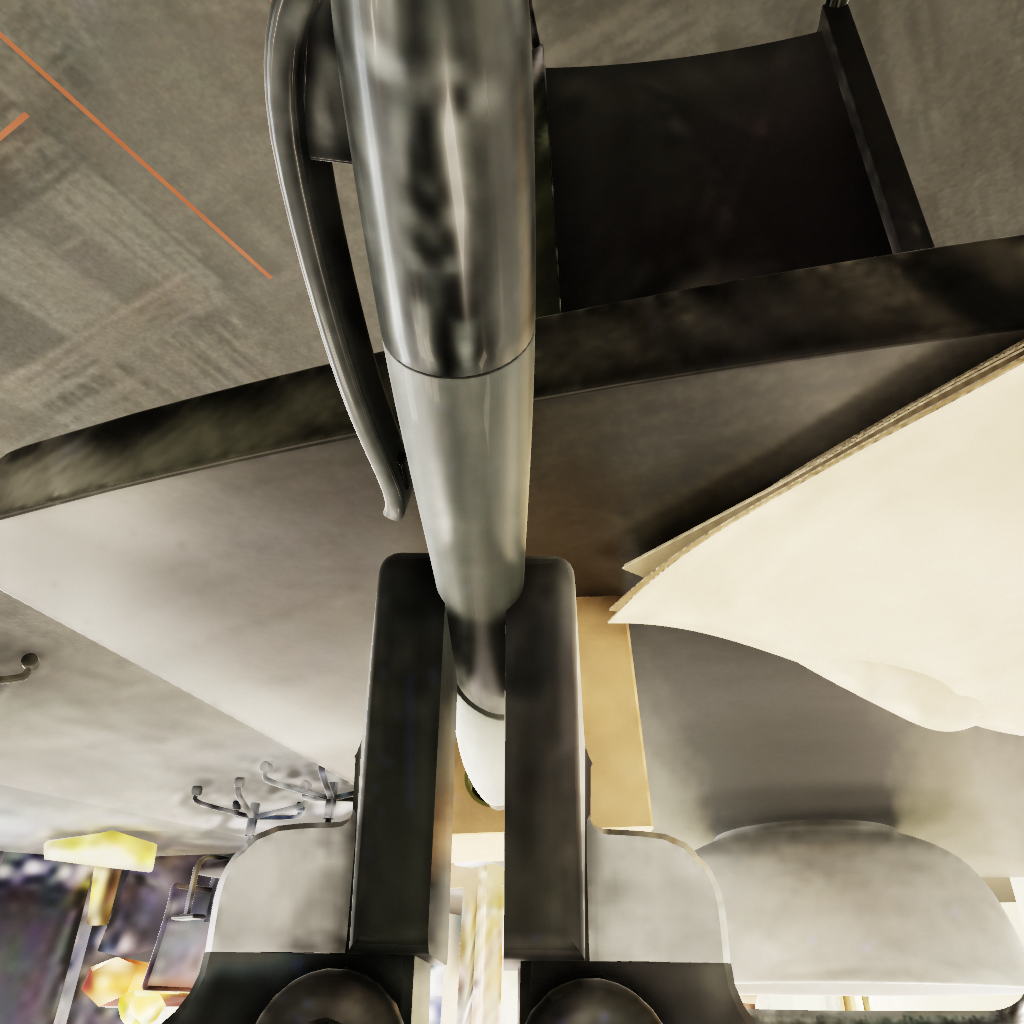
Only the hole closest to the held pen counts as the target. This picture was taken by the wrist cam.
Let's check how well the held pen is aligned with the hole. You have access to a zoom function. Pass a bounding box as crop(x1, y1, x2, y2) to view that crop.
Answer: crop(400, 700, 630, 930)
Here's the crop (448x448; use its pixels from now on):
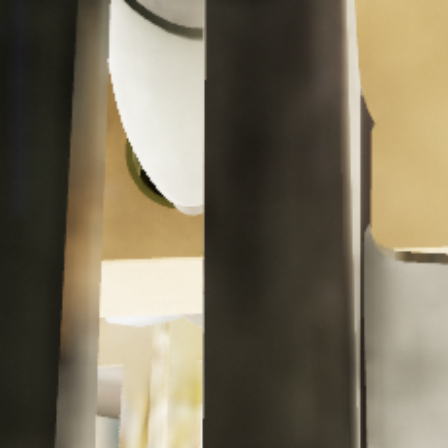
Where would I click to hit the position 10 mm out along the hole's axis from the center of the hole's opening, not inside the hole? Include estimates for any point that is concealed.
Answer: [180, 121]
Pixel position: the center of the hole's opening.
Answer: [183, 148]
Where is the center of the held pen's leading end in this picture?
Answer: [192, 194]
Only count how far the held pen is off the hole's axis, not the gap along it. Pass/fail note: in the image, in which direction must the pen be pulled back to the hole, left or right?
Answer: Left
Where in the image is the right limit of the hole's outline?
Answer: [234, 148]
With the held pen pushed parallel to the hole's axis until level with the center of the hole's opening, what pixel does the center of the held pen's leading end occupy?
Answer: [194, 208]
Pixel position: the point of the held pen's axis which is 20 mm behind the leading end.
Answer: [187, 125]
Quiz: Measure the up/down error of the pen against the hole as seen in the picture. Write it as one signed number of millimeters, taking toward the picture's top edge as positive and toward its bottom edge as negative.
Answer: -6 mm
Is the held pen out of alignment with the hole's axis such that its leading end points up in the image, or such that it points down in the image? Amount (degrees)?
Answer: 3° down
